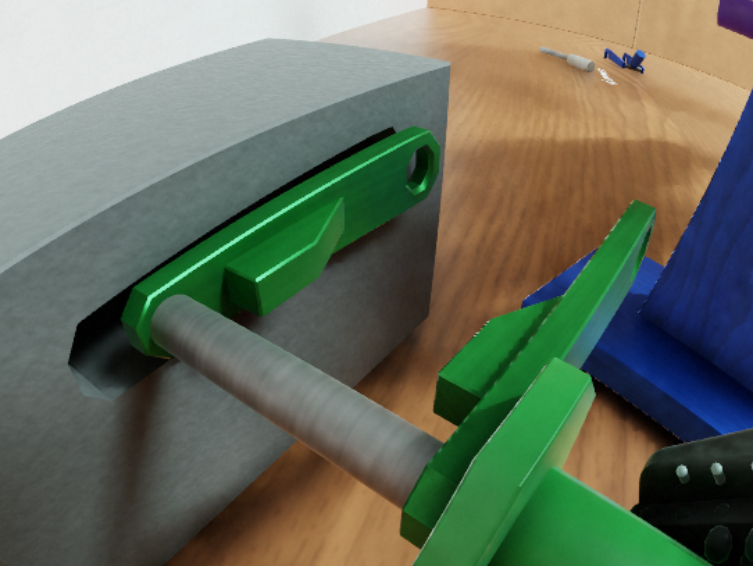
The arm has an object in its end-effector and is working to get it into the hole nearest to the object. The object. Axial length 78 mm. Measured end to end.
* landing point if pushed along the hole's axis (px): (298, 215)
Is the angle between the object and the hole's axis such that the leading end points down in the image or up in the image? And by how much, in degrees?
0 degrees
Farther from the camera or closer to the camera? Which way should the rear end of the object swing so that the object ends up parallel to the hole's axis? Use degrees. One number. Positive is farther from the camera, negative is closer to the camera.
2
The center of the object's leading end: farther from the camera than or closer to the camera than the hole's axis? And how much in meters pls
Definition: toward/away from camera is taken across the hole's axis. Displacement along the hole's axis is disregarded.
0.0031 m farther
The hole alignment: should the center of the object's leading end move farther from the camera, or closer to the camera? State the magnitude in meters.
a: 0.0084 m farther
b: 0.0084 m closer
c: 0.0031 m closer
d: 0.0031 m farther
c
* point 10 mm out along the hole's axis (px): (326, 263)
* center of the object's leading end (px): (305, 217)
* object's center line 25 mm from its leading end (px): (448, 272)
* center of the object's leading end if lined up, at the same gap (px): (281, 244)
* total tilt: 2 degrees
